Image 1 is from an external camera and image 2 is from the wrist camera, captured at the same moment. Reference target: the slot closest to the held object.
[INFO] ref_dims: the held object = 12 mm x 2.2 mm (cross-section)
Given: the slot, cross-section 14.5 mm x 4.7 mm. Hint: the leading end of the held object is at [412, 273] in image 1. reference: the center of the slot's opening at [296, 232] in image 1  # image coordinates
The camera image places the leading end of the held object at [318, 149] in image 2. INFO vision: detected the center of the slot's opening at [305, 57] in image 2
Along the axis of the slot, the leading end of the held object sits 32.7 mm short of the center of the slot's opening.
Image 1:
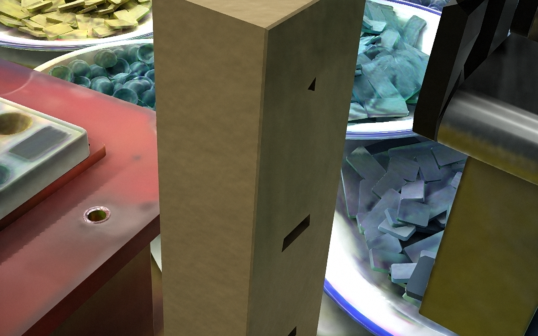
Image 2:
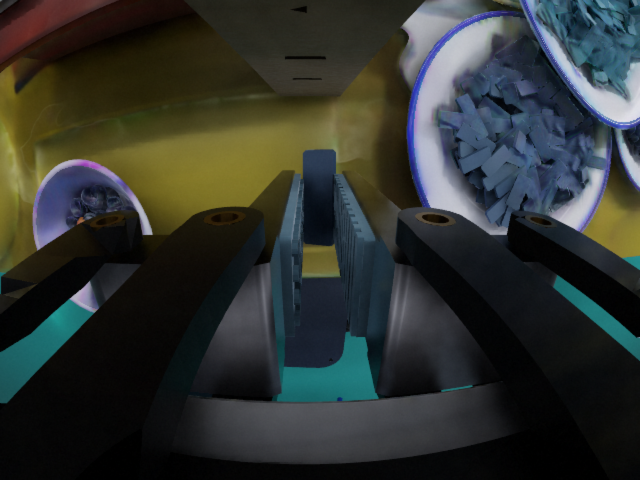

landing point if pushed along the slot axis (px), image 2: [320, 57]
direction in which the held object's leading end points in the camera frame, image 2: [0.00, -0.98, -0.22]
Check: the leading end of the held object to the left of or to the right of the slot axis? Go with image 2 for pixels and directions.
right
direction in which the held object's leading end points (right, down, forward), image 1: [-0.83, -0.27, 0.49]
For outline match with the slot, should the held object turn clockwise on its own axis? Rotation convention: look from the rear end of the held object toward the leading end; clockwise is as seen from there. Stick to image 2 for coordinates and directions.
yes
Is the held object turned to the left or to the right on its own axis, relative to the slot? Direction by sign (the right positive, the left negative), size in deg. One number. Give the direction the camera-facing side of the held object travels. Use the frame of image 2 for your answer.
-23
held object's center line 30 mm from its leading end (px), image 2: [318, 233]
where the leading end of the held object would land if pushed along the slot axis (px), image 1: [306, 222]
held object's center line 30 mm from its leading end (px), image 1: [527, 315]
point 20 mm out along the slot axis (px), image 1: [360, 263]
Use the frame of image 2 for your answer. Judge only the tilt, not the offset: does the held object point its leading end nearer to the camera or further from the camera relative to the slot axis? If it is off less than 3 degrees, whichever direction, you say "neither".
further
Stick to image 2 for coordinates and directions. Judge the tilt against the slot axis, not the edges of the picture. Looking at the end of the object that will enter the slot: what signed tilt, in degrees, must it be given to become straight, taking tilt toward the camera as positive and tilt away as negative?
7°
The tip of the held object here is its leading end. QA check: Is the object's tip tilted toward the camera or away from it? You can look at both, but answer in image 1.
The tip is tilted 5° away from the camera.
